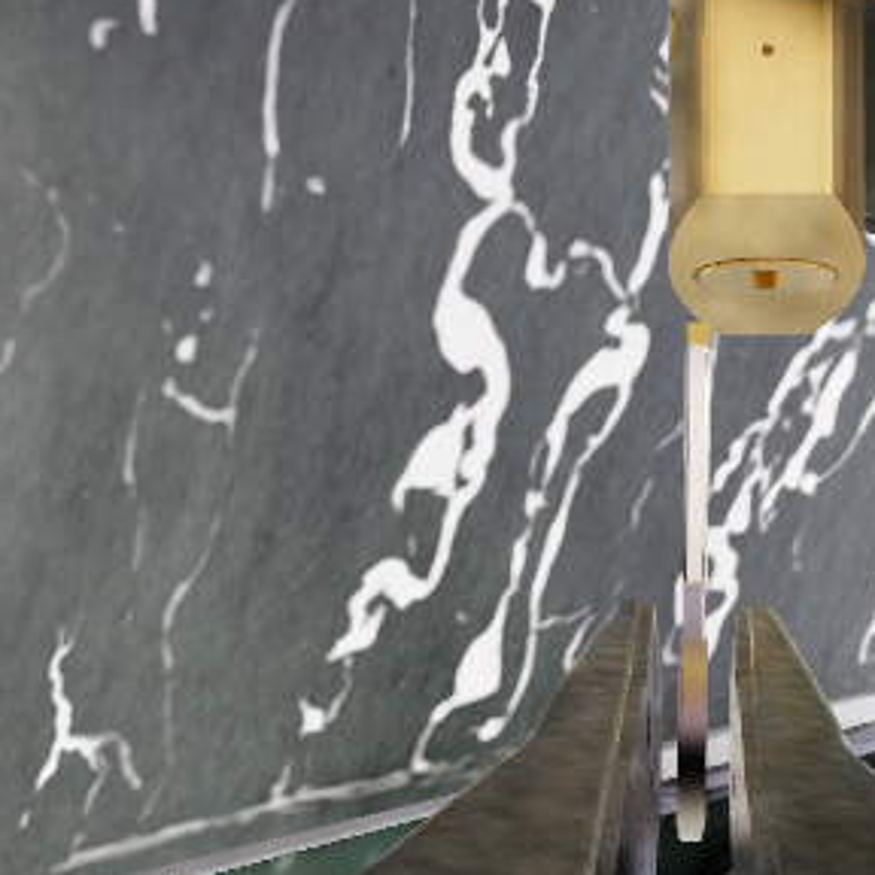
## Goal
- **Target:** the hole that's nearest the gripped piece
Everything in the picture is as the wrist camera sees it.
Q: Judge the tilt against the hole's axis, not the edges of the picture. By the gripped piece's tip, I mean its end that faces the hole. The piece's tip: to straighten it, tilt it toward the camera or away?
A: Away, by 9°.
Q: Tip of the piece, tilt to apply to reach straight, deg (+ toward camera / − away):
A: -9°
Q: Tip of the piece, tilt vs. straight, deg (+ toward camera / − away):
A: 9°
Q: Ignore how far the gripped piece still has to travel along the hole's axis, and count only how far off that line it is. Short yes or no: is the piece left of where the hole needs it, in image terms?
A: Yes
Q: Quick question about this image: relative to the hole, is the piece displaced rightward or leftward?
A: It's displaced leftward.
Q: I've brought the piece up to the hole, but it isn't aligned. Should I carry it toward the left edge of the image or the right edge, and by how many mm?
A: The right edge, 5.4 mm
